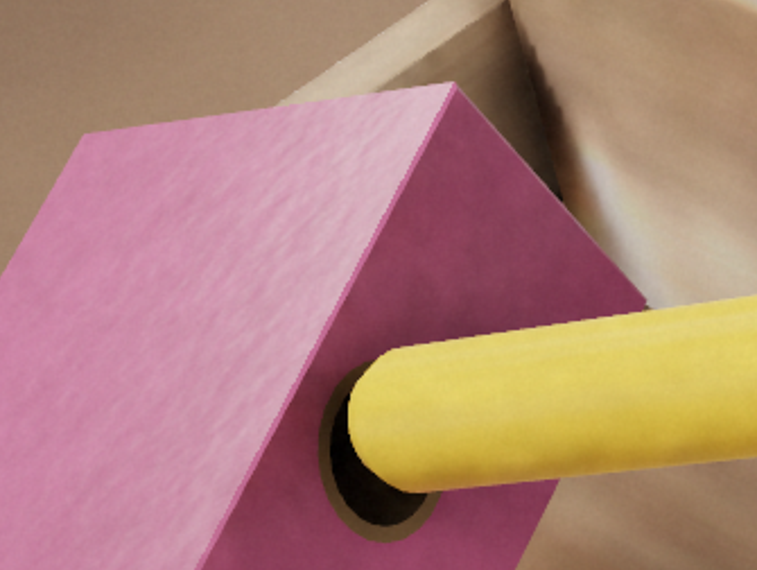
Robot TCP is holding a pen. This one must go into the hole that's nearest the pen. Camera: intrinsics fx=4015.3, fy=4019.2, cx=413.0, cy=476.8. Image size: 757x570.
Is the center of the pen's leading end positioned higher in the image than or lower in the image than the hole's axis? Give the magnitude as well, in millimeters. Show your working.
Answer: Leading end at [390, 421], hole at [384, 451]
Gap along the axis ≈ 6.9 mm
Pushed straight in, it lands at [343, 424]
Its miss has a component of 29.0 px toward the top of the picture
Scale that way ≈ 9.76 px/mm
Offset = 29.0 / 9.76 = 3.0 mm
Answer: Higher, 3.0 mm

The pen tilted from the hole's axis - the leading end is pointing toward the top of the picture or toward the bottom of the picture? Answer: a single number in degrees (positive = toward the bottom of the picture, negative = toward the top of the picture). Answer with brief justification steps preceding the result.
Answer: Leading end at [390, 421]
30 mm back along its center line: [601, 392]
If it were straight, that would be at [609, 408]
The difference has a component of 16.3 px toward the top of the picture
At about 10.49 px/mm, that's 16.3 / 10.49 = 1.6 mm
Its tail end leans asin(1.6 / 30) = 3° that way, so its leading end points toward the bottom of the picture
Answer: +3

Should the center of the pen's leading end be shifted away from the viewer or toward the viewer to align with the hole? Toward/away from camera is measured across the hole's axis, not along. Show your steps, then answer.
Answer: Leading end at [390, 421], hole at [384, 451]
Gap along the axis ≈ 6.9 mm
Pushed straight in, it lands at [343, 424]
Its miss has a component of 40.0 px toward the viewer
Scale that way ≈ 7.02 px/mm
Offset = 40.0 / 7.02 = 5.7 mm
Answer: Away

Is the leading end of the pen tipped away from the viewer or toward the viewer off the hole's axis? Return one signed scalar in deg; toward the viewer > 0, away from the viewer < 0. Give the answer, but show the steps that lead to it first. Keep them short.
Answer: If it were straight, the pen would be seen about 44° from end-on
It's seen about 42° from end-on
Its tail end leans 44 - 42 = 2° toward the viewer, so its leading end points away from the viewer
Answer: -2

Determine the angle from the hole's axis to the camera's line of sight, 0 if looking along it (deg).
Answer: 44°

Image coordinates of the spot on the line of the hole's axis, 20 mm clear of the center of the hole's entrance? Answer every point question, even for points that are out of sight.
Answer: [524, 444]

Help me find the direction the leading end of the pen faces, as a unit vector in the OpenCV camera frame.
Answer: [-0.67, 0.08, 0.74]
